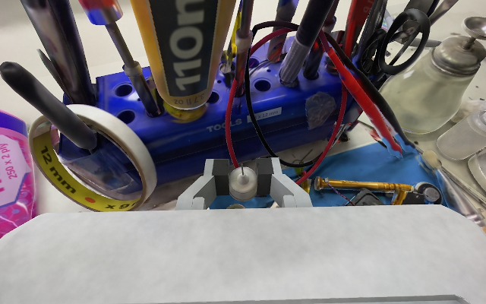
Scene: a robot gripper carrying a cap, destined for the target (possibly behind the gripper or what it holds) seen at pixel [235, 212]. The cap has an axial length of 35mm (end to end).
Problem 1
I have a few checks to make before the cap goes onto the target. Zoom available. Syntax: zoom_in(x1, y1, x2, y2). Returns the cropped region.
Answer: zoom_in(170, 140, 280, 250)
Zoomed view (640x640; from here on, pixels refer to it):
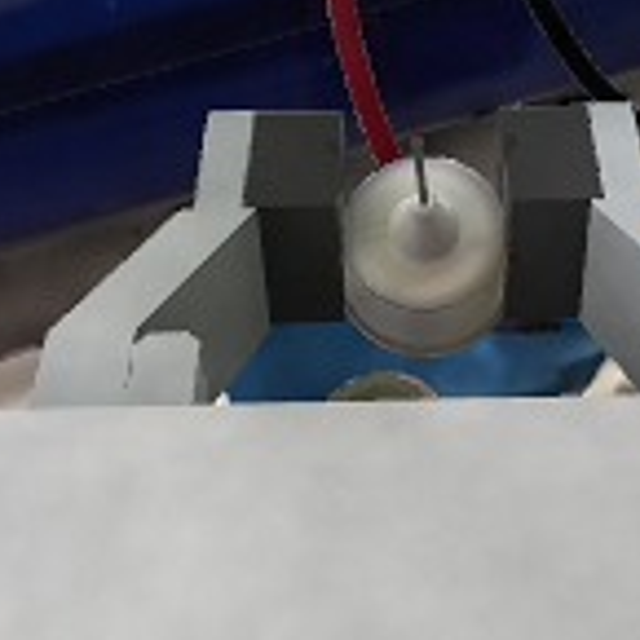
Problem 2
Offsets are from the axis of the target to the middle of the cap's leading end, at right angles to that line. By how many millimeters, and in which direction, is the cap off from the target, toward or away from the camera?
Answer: 8.1 mm away from the camera
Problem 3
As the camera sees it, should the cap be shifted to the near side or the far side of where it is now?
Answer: the near side
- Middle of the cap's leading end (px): [424, 272]
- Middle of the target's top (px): [381, 423]
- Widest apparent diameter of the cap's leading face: 174 px
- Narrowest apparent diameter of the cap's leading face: 164 px
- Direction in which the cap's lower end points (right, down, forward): [0.00, 0.49, 0.87]
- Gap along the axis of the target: 32.1 mm
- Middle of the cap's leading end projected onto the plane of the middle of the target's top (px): [424, 360]
